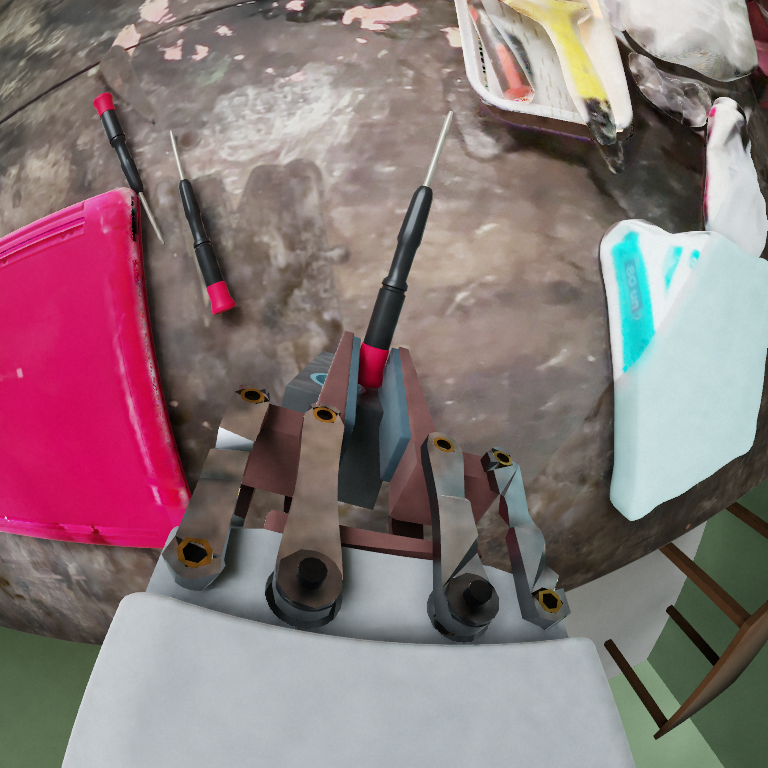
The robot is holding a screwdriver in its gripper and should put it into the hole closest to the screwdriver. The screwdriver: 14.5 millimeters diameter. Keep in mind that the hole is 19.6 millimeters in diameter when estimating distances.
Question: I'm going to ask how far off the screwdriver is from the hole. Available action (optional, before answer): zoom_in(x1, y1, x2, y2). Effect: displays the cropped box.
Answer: zoom_in(270, 230, 450, 410)
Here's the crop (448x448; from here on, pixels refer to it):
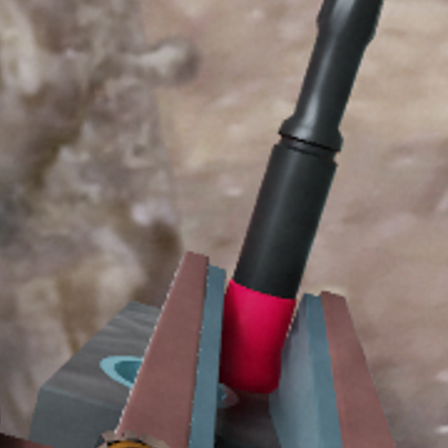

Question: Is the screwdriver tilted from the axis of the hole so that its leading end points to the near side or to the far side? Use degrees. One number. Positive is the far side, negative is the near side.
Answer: 1

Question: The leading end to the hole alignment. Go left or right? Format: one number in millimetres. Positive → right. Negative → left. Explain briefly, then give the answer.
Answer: Leading end at (236, 378), hole at (169, 380)
Gap along the axis ≈ 3.7 mm
Pushed straight in, it lands at (230, 398)
Its miss has a component of 63.4 px right
Scale that way ≈ 5.93 px/mm
Offset = 63.4 / 5.93 = 10.7 mm
=> -10.7

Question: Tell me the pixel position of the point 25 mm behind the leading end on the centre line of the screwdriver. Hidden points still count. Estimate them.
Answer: (280, 235)

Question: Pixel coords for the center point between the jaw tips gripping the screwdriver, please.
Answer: (248, 334)

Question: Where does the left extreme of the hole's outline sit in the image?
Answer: (113, 364)

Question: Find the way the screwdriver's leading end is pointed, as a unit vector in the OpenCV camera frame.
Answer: [-0.29, 0.93, 0.23]

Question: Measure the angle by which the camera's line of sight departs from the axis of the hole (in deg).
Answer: 76

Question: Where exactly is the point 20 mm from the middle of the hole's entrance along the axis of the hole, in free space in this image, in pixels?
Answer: (201, 267)
